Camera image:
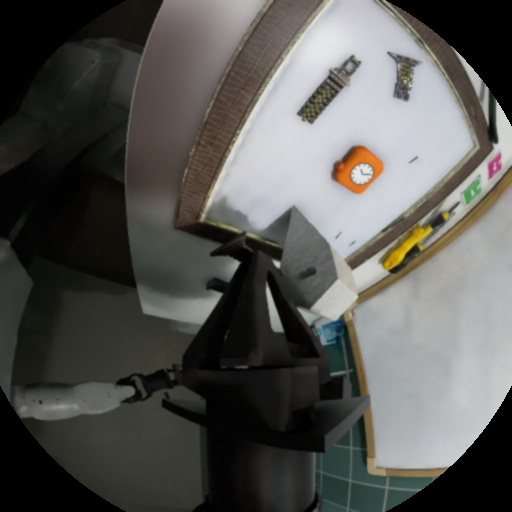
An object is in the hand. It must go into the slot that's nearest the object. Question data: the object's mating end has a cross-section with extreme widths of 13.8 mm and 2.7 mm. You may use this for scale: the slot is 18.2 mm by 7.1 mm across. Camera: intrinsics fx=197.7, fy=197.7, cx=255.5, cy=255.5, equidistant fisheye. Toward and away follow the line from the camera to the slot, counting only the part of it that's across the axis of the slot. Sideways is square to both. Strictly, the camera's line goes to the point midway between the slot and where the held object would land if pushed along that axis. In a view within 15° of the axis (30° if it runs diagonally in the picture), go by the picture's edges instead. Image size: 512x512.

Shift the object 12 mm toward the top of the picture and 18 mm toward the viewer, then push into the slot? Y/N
Yes. It's already straight, so go ahead.

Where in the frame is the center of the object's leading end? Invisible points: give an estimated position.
(279, 276)

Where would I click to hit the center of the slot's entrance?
(305, 273)

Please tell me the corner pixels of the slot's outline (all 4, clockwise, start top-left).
(294, 274), (315, 265), (316, 273), (295, 282)

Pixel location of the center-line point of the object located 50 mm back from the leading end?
(231, 247)

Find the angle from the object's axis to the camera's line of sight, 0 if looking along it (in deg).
44°

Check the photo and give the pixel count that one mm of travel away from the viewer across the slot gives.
1.1

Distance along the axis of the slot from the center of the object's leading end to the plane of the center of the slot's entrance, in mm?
3 mm

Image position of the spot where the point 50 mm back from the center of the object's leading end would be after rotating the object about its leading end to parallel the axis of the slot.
(230, 248)

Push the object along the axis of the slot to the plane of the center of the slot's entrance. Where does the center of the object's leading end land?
(281, 278)
